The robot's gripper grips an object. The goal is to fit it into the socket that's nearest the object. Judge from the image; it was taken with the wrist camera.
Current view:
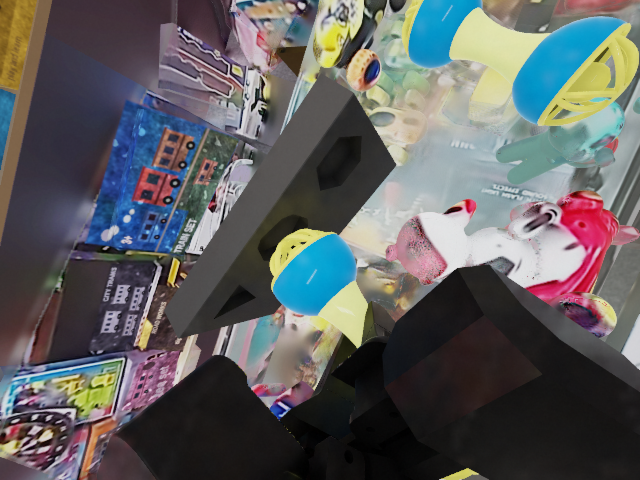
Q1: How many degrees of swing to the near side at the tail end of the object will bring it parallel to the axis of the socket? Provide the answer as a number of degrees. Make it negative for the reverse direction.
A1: +5
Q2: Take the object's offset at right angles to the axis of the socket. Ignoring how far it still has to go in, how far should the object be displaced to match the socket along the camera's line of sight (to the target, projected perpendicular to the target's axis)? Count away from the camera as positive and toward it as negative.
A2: +15 mm
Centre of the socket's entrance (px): (284, 238)
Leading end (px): (286, 241)
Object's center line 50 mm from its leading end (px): (329, 289)
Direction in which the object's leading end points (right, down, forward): [-0.65, -0.68, 0.33]
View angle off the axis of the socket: 60°
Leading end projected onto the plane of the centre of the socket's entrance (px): (277, 231)
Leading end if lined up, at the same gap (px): (292, 247)
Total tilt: 5°
